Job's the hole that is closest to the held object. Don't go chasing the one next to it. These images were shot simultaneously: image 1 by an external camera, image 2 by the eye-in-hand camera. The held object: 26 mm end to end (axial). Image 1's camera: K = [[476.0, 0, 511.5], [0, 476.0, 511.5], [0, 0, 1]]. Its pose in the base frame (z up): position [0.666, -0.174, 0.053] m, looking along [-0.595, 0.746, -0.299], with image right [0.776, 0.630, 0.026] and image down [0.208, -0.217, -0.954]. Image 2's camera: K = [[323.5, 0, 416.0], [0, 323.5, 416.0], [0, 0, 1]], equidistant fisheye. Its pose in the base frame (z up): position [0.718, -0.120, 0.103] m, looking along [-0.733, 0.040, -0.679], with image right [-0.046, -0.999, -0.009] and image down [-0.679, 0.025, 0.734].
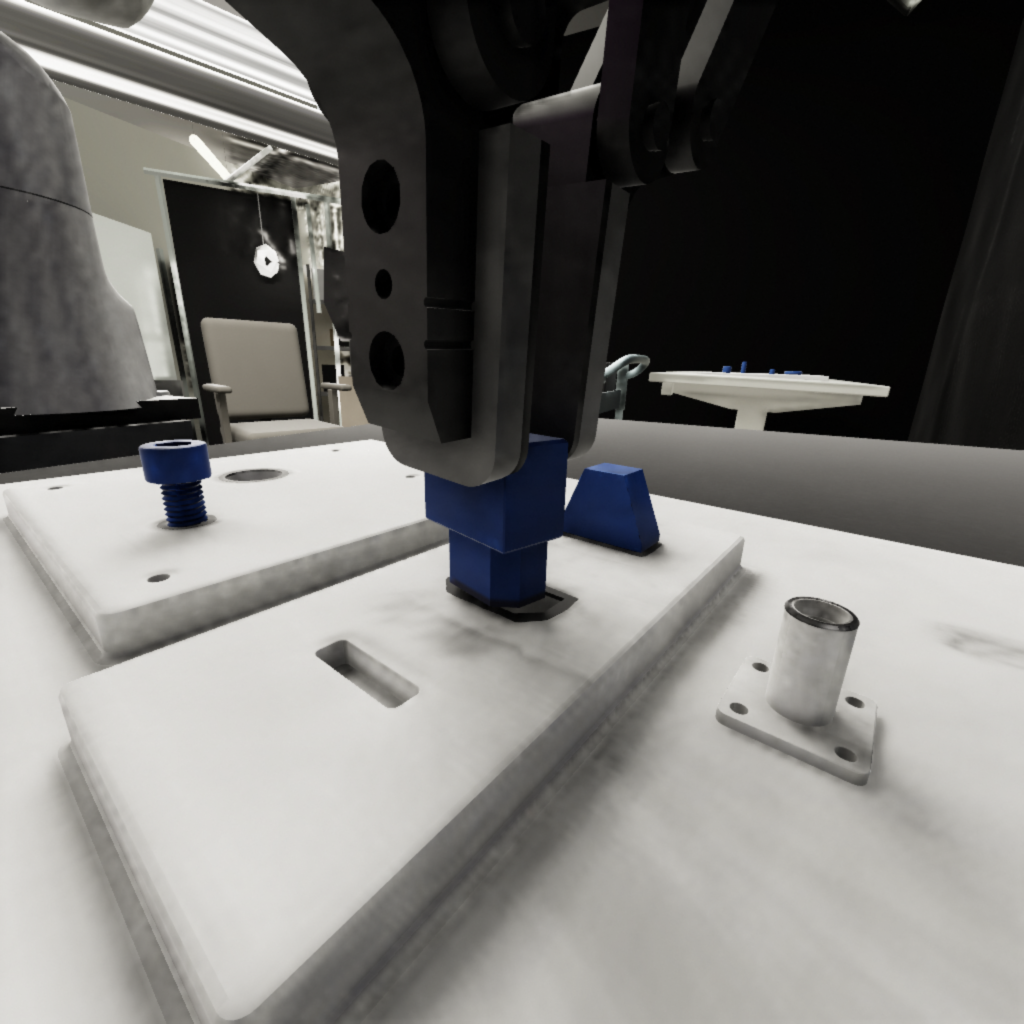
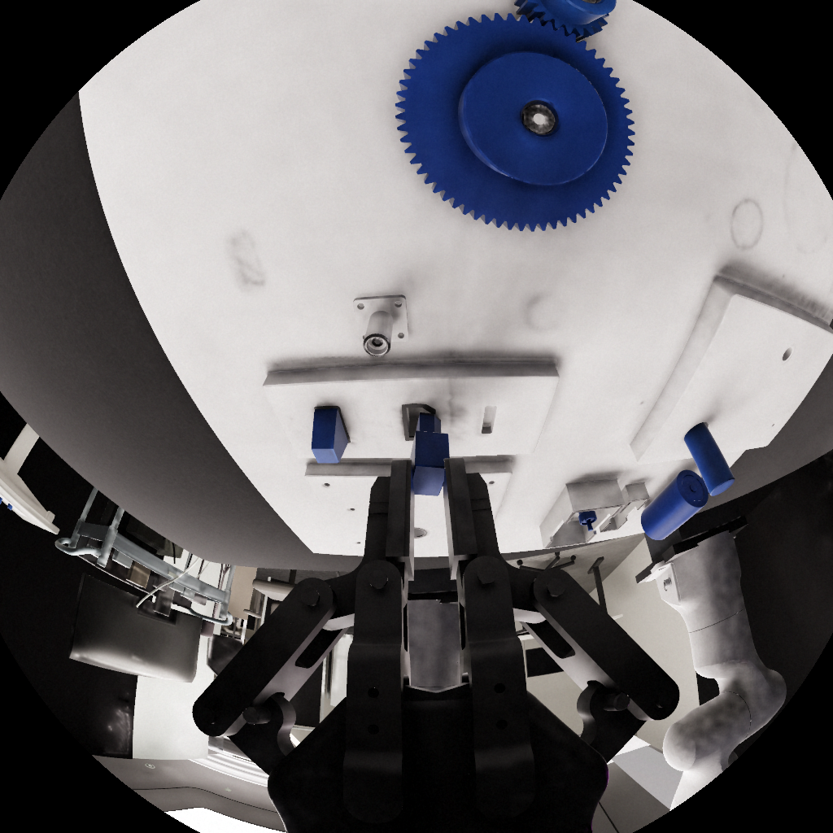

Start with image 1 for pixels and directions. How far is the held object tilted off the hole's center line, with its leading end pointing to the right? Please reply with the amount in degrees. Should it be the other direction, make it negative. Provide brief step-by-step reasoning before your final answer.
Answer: Leading end at (490, 586)
10 mm back along its center line: (490, 530)
If it were straight, that would be at (491, 530)
The difference has a component of 0.2 px to the left
At about 6.15 px/mm, that's 0.2 / 6.15 = 0.0 mm
Its rear end leans asin(0.0 / 10) = 0° that way
Answer: 0
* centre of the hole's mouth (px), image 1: (505, 591)
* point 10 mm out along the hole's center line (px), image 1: (506, 538)
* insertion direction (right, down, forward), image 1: [-0.03, 0.95, 0.30]
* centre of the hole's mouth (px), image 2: (419, 423)
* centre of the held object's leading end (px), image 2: (427, 427)
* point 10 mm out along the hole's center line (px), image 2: (419, 442)
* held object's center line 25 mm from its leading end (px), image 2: (427, 480)
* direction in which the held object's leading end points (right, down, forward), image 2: [0.02, -0.74, 0.67]
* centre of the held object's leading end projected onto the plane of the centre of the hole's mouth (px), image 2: (427, 424)
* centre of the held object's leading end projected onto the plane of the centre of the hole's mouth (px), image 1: (490, 597)
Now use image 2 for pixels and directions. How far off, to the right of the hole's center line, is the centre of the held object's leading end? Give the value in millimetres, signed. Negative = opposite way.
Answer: 3.3
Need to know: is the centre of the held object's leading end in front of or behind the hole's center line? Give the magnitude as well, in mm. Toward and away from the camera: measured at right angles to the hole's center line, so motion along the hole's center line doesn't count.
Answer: behind, 0.6 mm
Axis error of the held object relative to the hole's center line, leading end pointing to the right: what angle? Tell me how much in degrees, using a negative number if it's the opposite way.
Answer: 0
